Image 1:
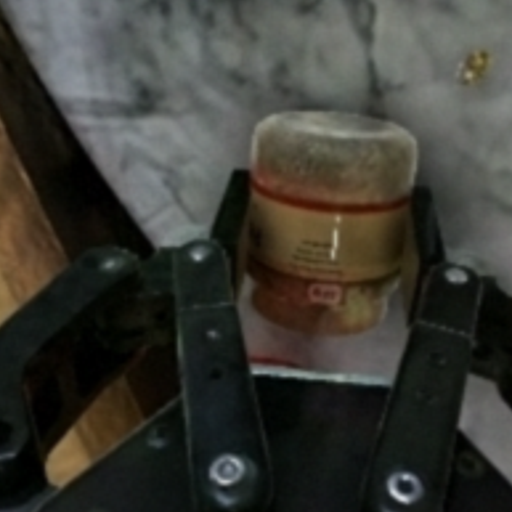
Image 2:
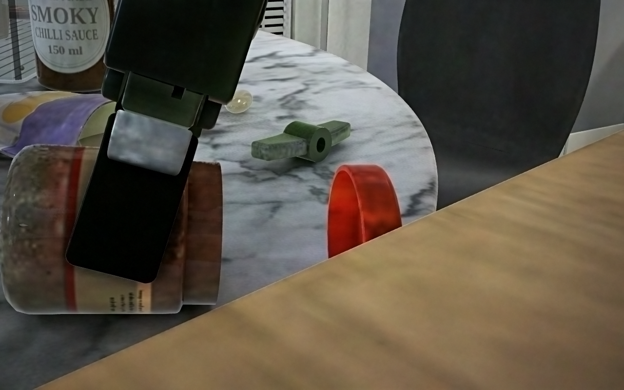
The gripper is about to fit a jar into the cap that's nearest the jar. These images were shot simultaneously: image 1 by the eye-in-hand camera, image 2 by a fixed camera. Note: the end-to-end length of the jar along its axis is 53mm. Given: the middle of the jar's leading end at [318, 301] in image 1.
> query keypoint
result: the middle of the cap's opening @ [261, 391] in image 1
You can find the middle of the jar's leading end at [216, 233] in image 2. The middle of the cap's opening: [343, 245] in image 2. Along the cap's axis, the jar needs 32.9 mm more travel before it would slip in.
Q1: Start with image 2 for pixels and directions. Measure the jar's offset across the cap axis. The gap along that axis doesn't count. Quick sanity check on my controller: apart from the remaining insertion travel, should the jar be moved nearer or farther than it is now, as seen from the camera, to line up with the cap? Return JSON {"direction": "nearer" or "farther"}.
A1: {"direction": "nearer"}
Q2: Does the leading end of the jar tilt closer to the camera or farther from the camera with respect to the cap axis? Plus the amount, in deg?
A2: Farther, 1°
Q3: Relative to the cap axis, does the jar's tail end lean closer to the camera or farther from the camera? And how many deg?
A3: Closer, 1°
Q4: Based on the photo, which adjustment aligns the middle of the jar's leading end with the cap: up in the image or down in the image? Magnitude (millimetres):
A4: Down, 4.4 mm
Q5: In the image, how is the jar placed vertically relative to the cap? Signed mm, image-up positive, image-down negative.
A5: +4.4 mm
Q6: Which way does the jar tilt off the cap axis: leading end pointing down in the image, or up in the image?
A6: Down
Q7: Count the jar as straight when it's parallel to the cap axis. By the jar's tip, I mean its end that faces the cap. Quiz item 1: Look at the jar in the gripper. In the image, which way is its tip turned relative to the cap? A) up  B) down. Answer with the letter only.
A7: B
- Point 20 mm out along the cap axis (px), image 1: [267, 331]
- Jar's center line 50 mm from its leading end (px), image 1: [336, 135]
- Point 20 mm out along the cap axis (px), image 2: [269, 247]
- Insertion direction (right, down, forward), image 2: [0.98, -0.02, 0.19]
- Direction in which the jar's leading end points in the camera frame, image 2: [0.98, 0.03, 0.20]
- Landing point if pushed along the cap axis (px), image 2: [332, 229]
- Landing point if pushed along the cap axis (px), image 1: [306, 402]
